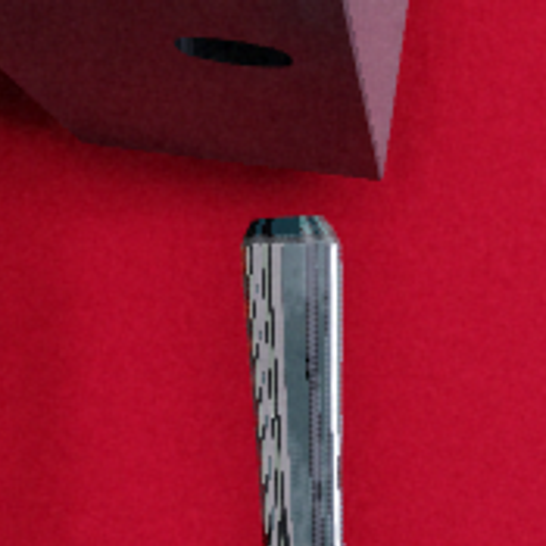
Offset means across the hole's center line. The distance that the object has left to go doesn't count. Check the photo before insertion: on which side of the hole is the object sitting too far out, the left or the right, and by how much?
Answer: The right, 7.1 mm
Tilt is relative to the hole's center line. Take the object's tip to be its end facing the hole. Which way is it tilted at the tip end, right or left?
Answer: left
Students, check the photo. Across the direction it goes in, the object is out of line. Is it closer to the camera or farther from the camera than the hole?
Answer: Farther
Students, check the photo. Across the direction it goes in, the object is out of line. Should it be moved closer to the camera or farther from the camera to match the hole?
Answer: Closer
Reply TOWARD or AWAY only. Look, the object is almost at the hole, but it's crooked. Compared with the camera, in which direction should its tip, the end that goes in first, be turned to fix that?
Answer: AWAY
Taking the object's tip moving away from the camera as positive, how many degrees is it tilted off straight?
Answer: -3.1°
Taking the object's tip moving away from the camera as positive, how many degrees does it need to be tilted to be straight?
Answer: 3.1°
